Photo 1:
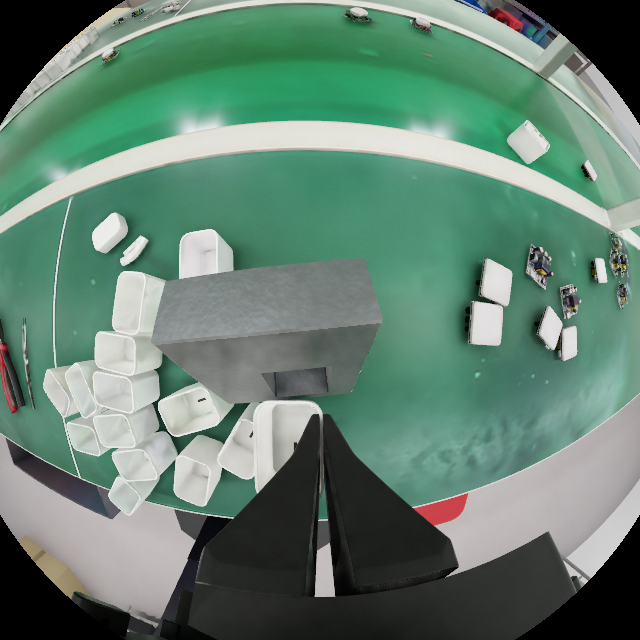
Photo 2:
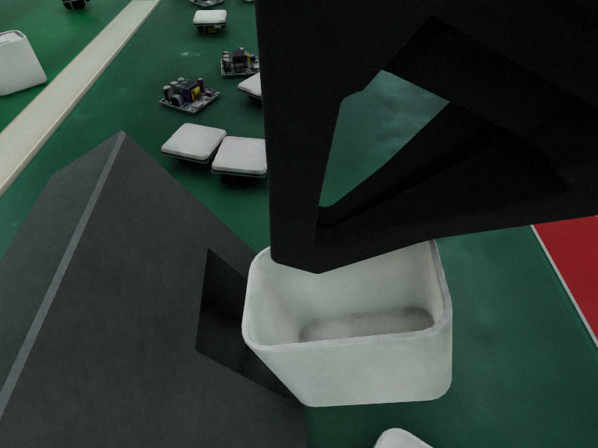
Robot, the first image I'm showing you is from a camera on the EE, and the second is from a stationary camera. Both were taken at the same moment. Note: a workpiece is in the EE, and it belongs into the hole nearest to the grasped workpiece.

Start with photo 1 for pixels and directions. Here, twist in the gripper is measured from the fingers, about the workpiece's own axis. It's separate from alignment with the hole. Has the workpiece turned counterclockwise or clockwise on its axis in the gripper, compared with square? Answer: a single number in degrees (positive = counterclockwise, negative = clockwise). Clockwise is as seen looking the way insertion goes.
0
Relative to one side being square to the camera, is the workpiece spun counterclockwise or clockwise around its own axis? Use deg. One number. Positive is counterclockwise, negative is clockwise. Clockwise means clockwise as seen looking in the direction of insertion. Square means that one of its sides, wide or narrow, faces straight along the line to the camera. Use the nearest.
5
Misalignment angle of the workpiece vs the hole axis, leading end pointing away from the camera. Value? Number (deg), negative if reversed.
-13
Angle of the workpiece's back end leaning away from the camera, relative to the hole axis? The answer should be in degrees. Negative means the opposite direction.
13
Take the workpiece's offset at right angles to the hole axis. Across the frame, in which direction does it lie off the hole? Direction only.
left
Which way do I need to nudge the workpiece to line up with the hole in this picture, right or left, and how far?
Right, 4.6 mm
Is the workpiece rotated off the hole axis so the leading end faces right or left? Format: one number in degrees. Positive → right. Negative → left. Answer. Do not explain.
5
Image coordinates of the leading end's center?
(291, 400)
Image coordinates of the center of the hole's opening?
(299, 384)
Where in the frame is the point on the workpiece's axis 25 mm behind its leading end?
(292, 450)
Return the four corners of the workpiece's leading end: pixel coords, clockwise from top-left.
(259, 399), (315, 400), (316, 400), (274, 400)
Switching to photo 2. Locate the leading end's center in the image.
(273, 333)
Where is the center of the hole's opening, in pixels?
(251, 327)
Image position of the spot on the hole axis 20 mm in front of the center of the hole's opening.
(310, 305)
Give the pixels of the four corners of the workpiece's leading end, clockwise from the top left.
(249, 256), (296, 326), (293, 400), (237, 342)
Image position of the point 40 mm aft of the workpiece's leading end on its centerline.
(421, 317)
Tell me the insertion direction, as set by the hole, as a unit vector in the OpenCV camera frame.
[-0.87, 0.38, 0.32]
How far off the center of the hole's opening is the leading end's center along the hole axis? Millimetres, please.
7.9 mm
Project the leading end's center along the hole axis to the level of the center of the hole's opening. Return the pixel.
(250, 341)
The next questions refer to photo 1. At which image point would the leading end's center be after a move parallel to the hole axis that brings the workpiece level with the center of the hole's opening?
(290, 385)
